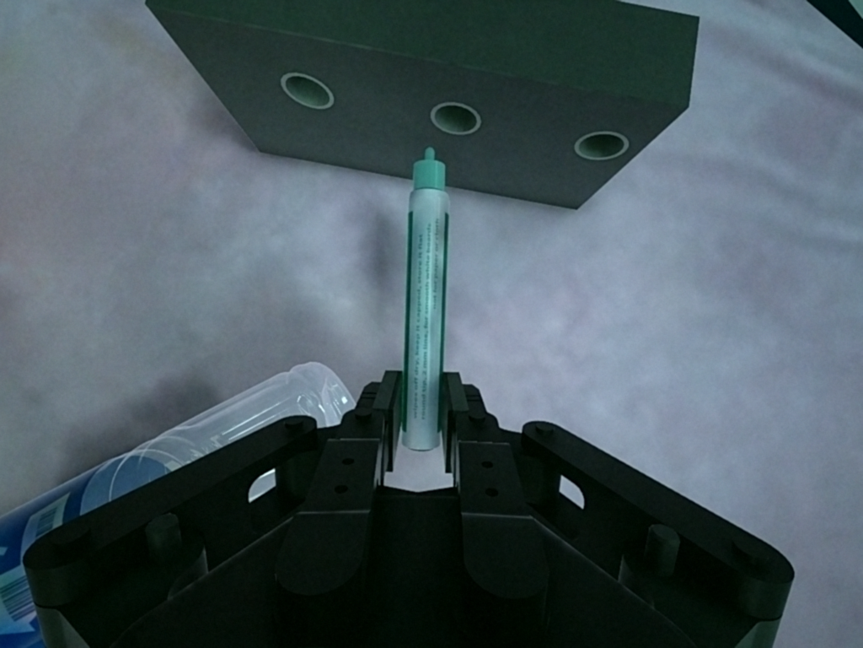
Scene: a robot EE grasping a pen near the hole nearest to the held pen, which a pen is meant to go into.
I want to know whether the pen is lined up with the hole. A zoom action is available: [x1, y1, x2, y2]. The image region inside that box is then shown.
[300, 40, 520, 260]
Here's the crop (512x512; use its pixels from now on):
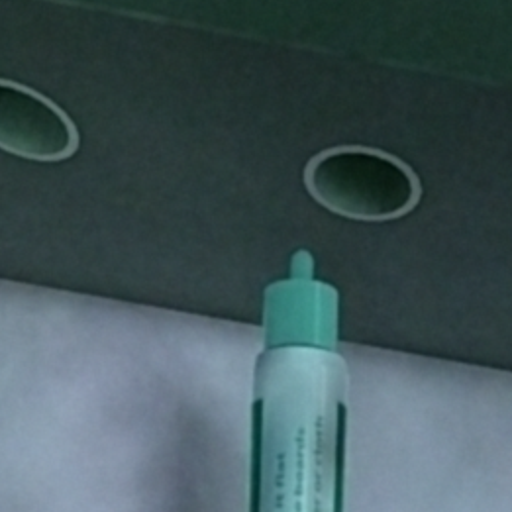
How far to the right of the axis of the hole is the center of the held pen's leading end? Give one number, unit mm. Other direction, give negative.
-8.0
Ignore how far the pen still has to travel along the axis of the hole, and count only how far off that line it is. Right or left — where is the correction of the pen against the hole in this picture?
Right
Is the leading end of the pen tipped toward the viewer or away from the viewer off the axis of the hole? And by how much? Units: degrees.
toward, 5 degrees
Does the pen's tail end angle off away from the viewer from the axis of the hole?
yes
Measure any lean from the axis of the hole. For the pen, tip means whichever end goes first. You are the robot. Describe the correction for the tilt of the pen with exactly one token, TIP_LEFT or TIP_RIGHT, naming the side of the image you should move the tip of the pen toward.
TIP_RIGHT
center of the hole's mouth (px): (362, 185)
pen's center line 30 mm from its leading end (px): (296, 427)
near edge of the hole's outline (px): (369, 153)
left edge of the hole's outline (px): (312, 175)
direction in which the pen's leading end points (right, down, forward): [0.03, -1.00, -0.01]
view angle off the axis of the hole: 57 degrees
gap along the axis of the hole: 13.3 mm
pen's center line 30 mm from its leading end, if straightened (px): (272, 420)
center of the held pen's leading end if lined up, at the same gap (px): (349, 258)
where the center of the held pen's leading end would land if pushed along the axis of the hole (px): (315, 177)
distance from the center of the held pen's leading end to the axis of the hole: 8.1 mm
